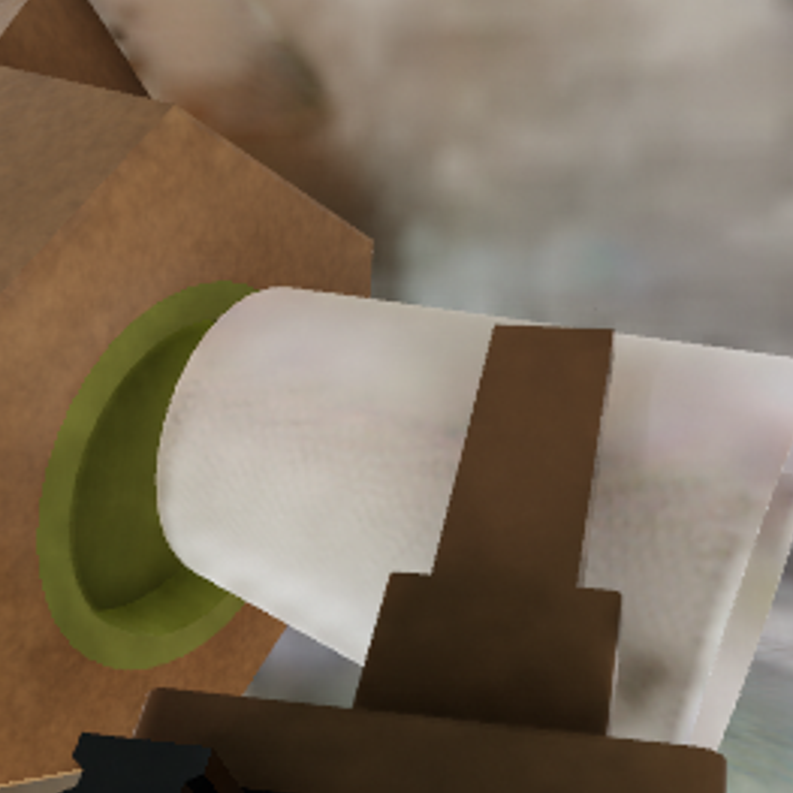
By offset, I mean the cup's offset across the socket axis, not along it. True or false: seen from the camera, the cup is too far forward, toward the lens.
True
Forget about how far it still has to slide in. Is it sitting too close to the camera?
Yes
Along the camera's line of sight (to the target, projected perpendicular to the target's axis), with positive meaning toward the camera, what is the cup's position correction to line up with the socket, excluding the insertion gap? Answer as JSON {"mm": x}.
{"mm": -3.6}
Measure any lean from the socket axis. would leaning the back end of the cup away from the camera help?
no
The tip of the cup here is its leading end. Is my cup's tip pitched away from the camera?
No.
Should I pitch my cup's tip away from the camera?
Yes.
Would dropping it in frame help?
Yes
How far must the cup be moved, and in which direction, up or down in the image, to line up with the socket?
9.7 mm down
